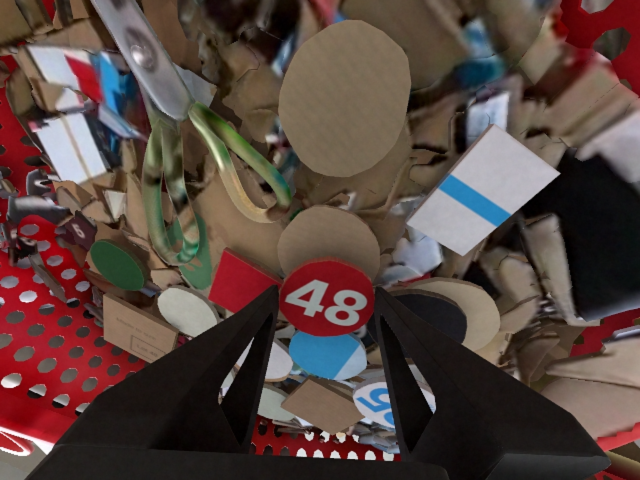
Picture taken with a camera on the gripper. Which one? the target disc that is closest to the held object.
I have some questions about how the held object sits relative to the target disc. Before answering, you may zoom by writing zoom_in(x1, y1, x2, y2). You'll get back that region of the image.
zoom_in(220, 120, 480, 380)
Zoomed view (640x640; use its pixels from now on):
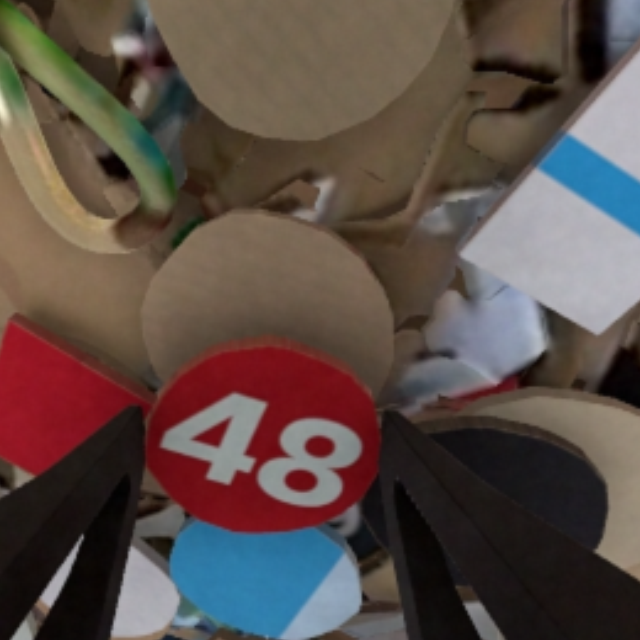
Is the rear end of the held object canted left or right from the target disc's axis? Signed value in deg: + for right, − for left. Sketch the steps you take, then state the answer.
Leading end at [261, 438]
10 mm back along its center line: [260, 470]
If it were straight, that would be at [253, 470]
The difference has a component of 7.0 px right
At about 4.58 px/mm, that's 7.0 / 4.58 = 1.5 mm
Its rear end leans asin(1.5 / 10) = 9° that way, so its leading end points left
Answer: 9
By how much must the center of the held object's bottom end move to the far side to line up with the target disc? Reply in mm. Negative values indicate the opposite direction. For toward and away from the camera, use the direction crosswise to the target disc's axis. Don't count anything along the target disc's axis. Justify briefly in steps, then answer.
Leading end at [261, 438], target disc at [265, 341]
Gap along the axis ≈ 7.9 mm
Pushed straight on, it lands at [266, 417]
Its miss has a component of 72.7 px to the far side
Scale that way ≈ 3.35 px/mm
Offset = 72.7 / 3.35 = 21.7 mm
Answer: -21.7
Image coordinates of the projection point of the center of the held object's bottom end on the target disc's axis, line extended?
[259, 360]
